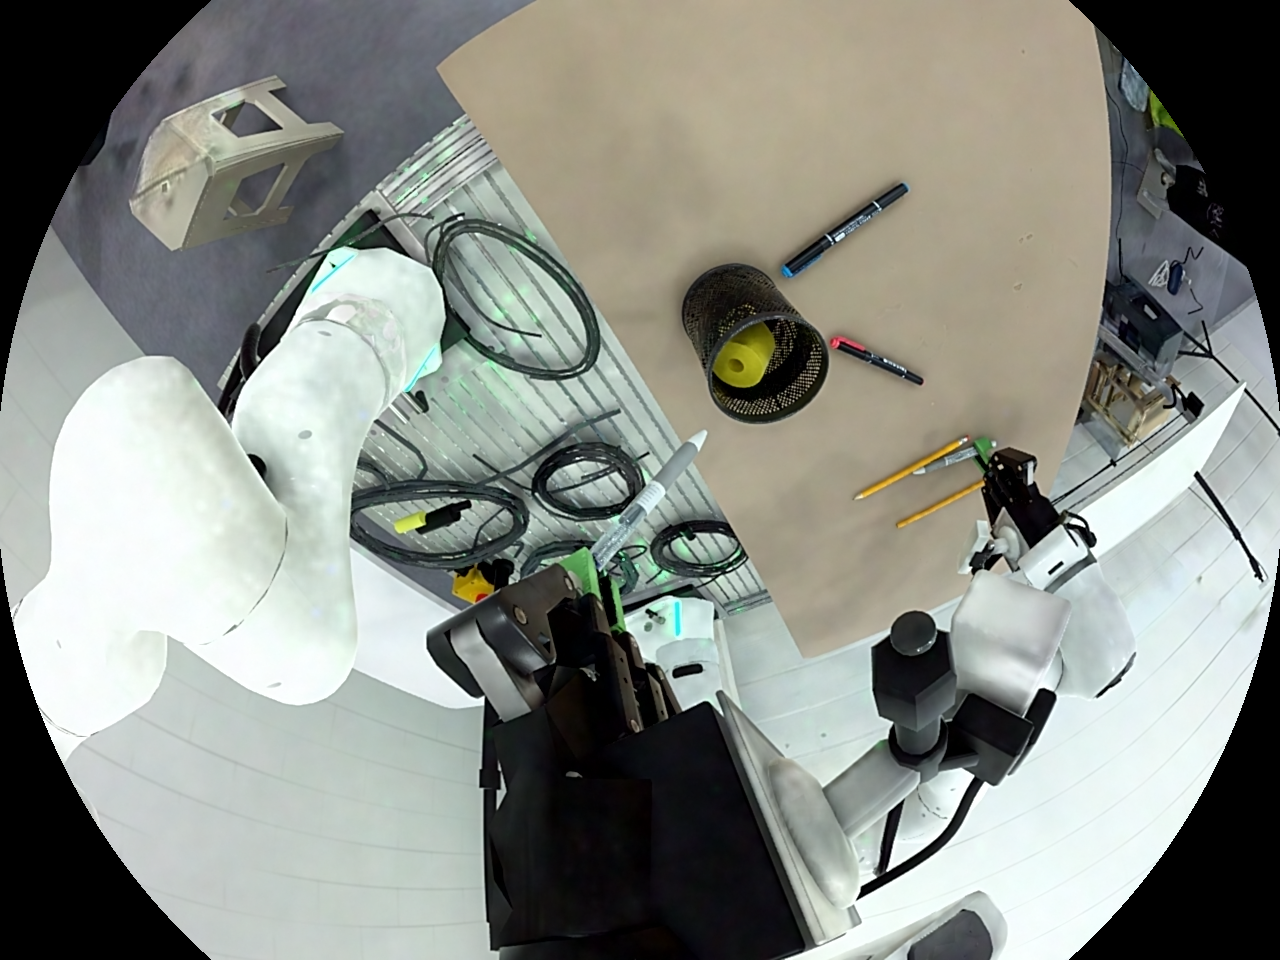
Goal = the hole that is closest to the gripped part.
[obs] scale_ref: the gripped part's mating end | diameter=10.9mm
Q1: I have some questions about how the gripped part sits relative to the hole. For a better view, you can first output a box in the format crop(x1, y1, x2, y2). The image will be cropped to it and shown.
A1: crop(620, 330, 780, 490)
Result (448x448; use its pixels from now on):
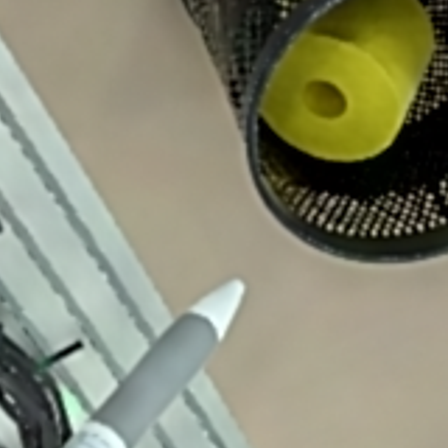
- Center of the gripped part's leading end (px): (237, 284)
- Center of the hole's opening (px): (324, 99)
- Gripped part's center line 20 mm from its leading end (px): (188, 343)
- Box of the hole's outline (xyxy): [301, 79, 347, 119]
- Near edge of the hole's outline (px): (332, 83)
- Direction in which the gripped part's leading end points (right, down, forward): [0.59, -0.66, 0.47]
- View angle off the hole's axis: 42°
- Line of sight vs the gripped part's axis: 51°
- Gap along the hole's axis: 68.5 mm
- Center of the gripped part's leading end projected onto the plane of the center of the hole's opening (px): (338, 97)
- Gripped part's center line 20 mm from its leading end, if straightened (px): (201, 351)

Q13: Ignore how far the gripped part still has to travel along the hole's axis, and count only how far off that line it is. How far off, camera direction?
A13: 2.9 mm too close to the camera.

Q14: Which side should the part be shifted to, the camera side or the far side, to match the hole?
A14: The far side, 2.9 mm.

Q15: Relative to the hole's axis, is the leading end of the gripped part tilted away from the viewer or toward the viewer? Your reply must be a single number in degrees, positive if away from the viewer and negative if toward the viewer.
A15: 0

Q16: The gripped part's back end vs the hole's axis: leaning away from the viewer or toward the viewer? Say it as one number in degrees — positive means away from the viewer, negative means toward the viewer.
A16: 0

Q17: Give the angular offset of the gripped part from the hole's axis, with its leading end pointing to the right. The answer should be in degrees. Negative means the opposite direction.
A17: +9

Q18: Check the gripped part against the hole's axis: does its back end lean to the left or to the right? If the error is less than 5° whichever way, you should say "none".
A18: Left
